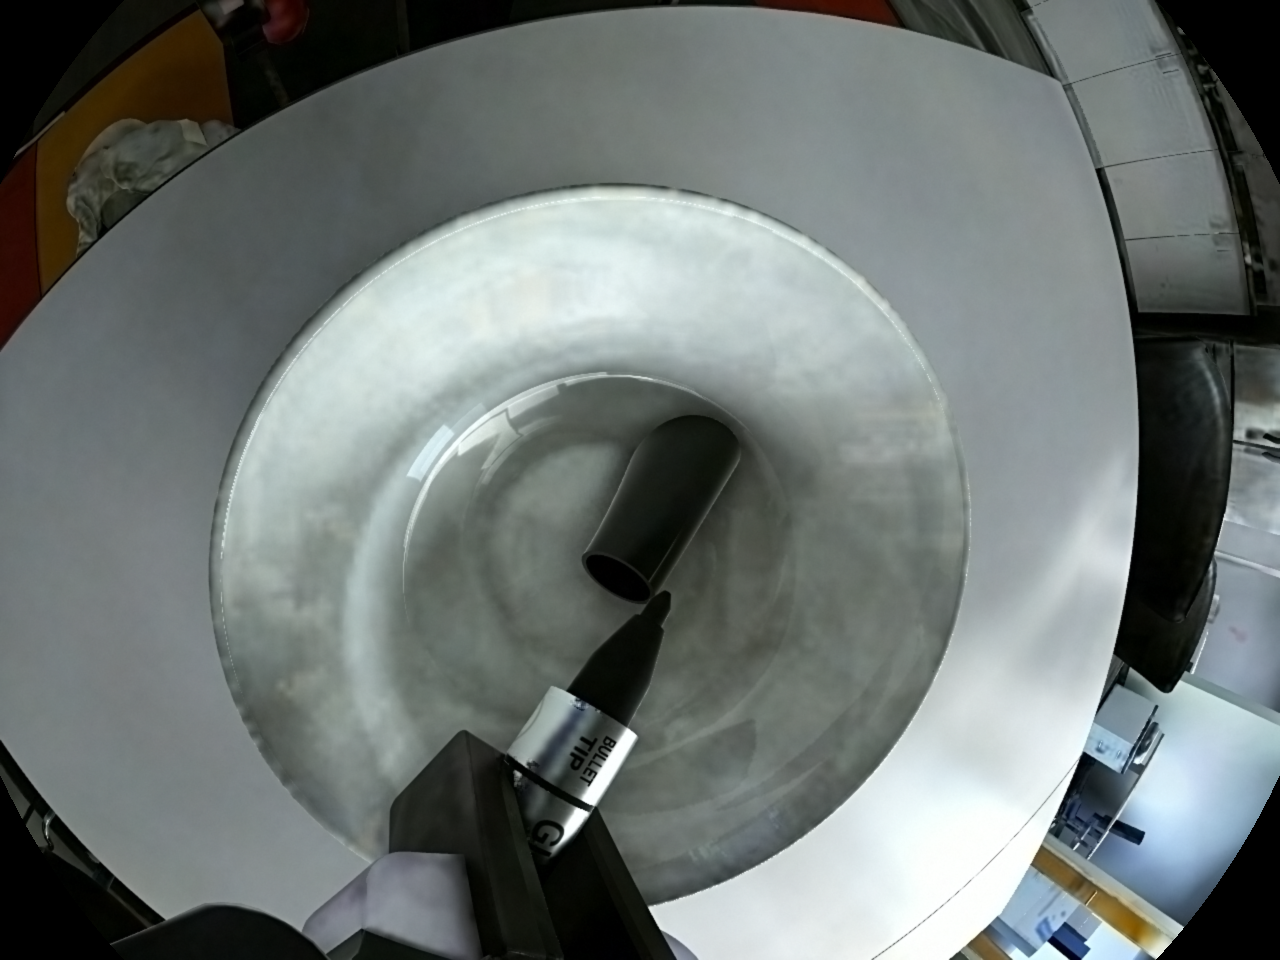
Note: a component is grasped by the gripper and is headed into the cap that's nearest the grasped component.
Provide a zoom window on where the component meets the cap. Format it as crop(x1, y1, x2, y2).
crop(530, 460, 820, 750)
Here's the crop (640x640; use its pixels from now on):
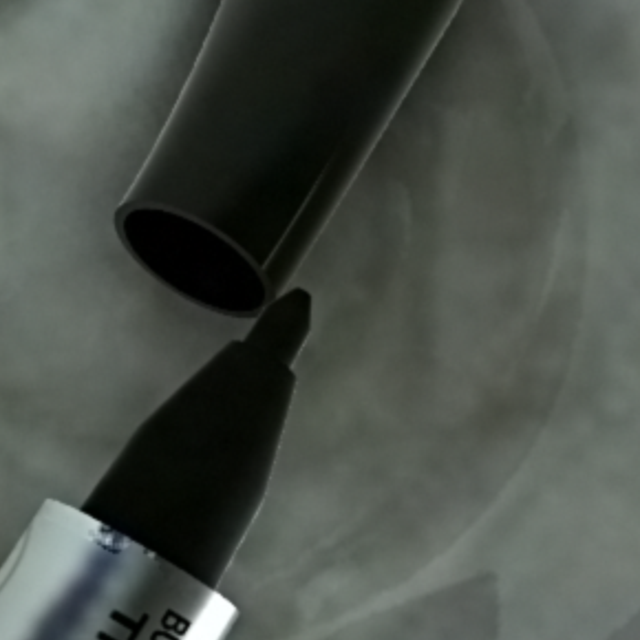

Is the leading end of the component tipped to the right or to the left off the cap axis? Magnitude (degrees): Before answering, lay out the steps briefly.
Leading end at (304, 290)
30 mm back along its center line: (94, 632)
If it were straight, that would be at (101, 635)
The difference has a component of 5.6 px to the left
At about 14.96 px/mm, that's 5.6 / 14.96 = 0.4 mm
Its rear end leans asin(0.4 / 30) = 1° that way, so its leading end points to the right
Answer: 1° right

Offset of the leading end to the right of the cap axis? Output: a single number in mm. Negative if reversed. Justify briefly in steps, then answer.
Leading end at (304, 290), cap at (193, 262)
Gap along the axis ≈ 0.9 mm
Pushed straight in, it lands at (309, 281)
Its miss has a component of 109.7 px to the right
Scale that way ≈ 12.51 px/mm
Offset = 109.7 / 12.51 = 8.8 mm
Answer: +8.8

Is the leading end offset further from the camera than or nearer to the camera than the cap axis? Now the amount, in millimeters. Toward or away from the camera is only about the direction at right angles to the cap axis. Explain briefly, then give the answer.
Leading end at (304, 290), cap at (193, 262)
Gap along the axis ≈ 0.9 mm
Pushed straight in, it lands at (309, 281)
Its miss has a component of 42.5 px nearer to the camera
Scale that way ≈ 5.36 px/mm
Offset = 42.5 / 5.36 = 7.9 mm
Answer: 7.9 mm nearer

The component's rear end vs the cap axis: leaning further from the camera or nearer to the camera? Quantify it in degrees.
4° further
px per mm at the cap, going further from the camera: 5.0
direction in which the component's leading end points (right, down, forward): [0.49, -0.70, 0.53]
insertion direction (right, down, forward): [0.47, -0.67, 0.58]
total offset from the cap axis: 11.8 mm
